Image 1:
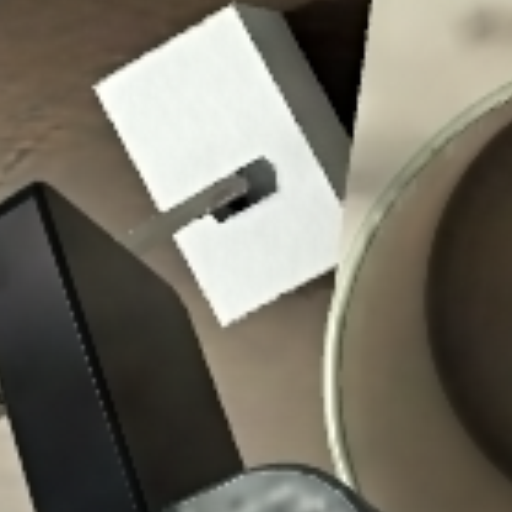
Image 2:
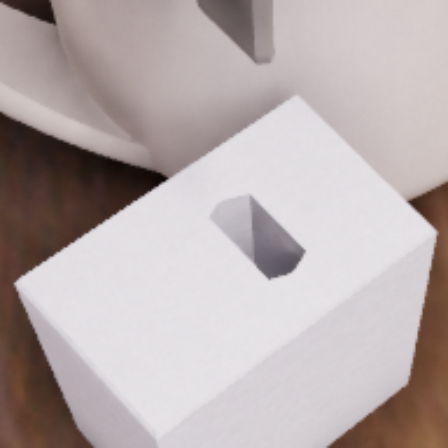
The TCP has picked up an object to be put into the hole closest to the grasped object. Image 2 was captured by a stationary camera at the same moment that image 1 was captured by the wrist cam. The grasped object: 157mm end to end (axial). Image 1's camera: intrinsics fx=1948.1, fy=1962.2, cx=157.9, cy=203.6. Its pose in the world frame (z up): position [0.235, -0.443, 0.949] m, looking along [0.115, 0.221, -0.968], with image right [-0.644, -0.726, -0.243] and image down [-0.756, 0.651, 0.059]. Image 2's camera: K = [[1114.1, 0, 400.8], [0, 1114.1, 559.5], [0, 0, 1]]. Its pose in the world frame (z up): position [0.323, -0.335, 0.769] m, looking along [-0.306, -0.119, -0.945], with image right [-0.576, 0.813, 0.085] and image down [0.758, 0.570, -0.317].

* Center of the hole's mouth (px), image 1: (240, 190)
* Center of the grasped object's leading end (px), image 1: (218, 197)
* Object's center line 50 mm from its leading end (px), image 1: (142, 244)
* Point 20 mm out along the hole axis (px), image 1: (212, 197)
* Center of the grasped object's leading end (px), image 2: (236, 33)
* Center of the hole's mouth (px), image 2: (258, 235)
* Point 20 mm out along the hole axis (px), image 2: (250, 118)
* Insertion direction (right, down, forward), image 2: [-0.08, 0.32, 0.94]
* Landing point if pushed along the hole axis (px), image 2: (249, 216)
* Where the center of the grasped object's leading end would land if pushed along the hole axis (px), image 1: (257, 187)

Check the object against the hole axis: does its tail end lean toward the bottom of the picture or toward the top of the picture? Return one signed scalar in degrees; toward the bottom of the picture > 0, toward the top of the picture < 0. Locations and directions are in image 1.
3

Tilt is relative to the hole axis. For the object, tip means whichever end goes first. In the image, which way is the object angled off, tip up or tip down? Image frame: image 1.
Tip up

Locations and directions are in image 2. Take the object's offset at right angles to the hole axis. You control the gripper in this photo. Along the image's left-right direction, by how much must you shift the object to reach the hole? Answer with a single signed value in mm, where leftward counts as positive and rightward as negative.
-1 mm

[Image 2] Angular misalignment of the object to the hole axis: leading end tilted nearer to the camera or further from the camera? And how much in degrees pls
Nearer, 3 degrees
